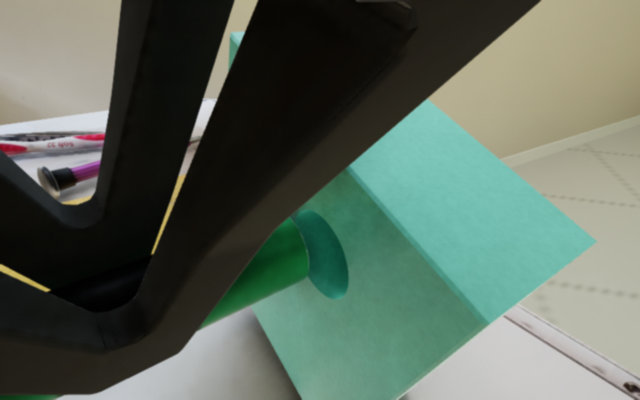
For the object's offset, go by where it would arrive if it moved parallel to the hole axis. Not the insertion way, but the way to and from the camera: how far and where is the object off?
6 mm too far from the camera
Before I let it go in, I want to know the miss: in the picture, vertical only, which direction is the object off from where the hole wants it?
Up
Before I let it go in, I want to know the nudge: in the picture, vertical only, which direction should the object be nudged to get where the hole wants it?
Down
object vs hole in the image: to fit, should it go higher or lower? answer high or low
low
